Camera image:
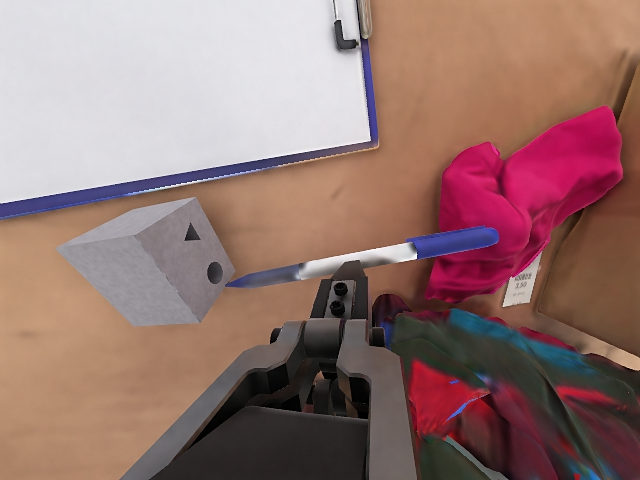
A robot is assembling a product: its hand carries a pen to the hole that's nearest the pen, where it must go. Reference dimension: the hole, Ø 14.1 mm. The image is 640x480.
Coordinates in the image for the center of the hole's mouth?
(215, 272)

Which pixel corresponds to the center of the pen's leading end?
(225, 285)

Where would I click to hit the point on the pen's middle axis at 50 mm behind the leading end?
(304, 270)

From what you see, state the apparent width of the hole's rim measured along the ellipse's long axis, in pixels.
23 px

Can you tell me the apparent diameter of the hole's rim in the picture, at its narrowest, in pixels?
15 px

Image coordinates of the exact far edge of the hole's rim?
(222, 272)

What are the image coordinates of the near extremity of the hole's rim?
(207, 273)

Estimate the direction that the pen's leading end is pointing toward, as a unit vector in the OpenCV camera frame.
[-0.98, 0.19, 0.08]

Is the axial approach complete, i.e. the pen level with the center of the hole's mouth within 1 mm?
No

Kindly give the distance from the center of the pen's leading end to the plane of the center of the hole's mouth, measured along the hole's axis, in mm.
8.4 mm

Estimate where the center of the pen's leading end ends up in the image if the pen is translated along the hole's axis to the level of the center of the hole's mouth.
(213, 286)

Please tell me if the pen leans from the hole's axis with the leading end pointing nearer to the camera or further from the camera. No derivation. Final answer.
Nearer

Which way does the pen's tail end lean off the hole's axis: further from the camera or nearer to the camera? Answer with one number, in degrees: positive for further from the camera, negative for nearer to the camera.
7

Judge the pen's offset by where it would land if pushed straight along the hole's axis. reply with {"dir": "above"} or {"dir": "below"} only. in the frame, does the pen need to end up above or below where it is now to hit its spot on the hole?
{"dir": "above"}

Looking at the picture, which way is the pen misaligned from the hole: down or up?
Down
